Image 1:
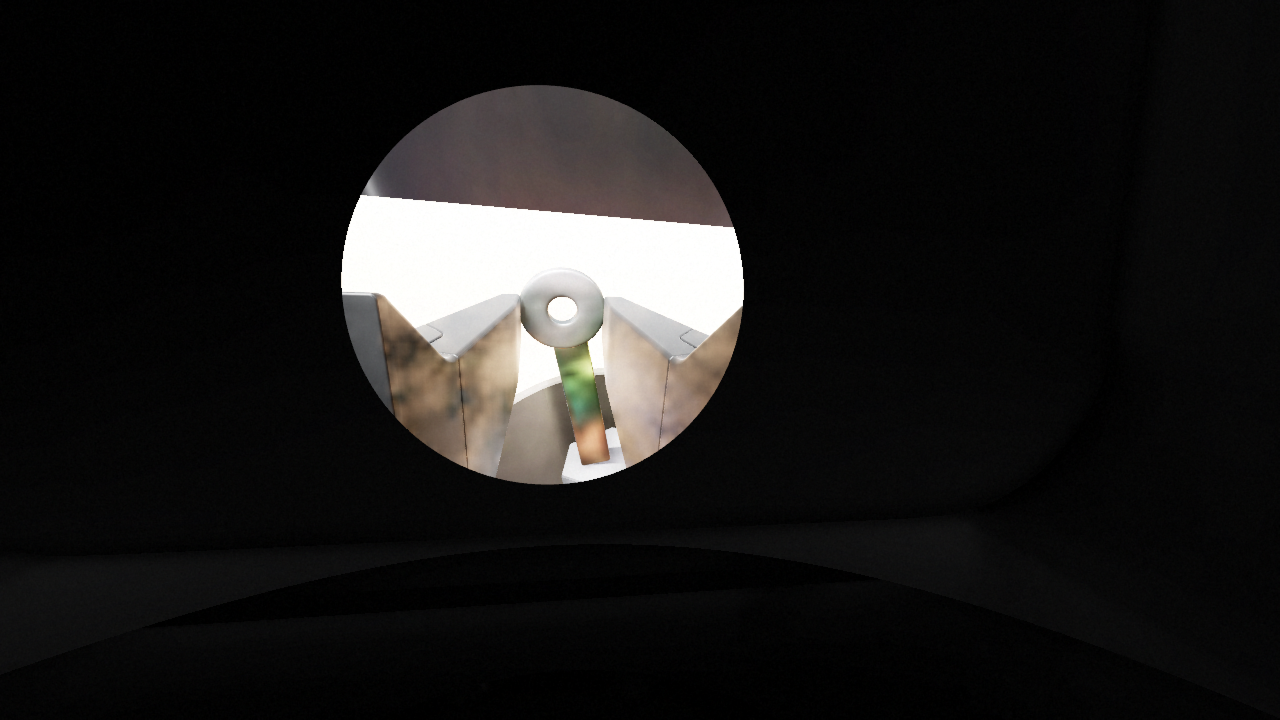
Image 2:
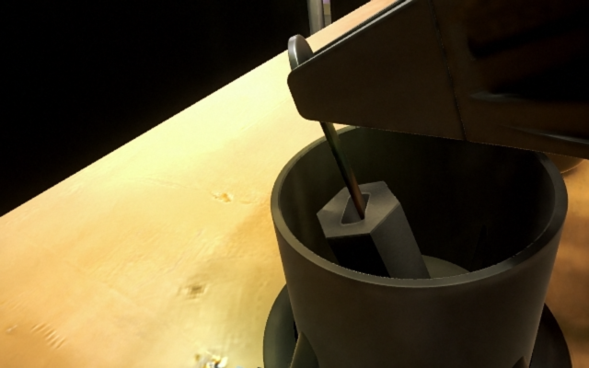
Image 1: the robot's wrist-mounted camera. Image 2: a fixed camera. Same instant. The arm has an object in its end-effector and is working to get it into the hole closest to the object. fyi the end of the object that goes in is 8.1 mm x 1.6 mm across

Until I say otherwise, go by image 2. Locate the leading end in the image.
[363, 211]
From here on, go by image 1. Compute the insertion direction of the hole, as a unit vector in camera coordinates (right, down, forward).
[0.12, 0.89, 0.45]
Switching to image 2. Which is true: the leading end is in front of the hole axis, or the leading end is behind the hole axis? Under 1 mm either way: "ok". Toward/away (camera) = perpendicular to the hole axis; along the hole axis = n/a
In front
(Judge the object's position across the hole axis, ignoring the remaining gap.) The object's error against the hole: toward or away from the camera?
Toward
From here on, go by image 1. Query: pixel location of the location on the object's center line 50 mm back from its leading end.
[558, 292]
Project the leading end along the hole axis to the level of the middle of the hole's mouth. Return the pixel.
[596, 464]
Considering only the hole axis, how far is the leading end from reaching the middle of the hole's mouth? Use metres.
0.0005 m
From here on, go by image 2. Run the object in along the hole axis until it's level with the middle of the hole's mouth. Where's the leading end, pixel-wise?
[363, 213]
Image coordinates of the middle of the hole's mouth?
[355, 208]
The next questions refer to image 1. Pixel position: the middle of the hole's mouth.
[608, 455]
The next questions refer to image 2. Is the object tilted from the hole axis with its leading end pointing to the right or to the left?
Left
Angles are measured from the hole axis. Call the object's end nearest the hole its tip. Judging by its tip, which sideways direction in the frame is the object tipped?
Left
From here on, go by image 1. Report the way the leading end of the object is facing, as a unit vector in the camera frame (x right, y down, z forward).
[0.13, 0.86, 0.49]
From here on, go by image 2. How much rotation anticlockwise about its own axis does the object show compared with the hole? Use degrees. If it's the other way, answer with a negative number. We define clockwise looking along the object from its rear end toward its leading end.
+10
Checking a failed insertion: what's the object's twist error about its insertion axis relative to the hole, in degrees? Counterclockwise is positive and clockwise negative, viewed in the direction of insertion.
10°
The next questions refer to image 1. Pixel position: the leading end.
[596, 462]
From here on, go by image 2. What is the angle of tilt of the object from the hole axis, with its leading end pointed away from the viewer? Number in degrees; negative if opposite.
+2
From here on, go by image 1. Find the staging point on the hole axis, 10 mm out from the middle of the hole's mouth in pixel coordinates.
[602, 425]
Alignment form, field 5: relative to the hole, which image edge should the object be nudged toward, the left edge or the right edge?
Right edge
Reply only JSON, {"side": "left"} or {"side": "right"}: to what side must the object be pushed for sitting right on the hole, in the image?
{"side": "right"}
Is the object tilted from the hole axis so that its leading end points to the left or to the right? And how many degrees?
Right, 1°
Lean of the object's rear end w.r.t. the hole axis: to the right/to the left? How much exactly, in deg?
Left, 1°
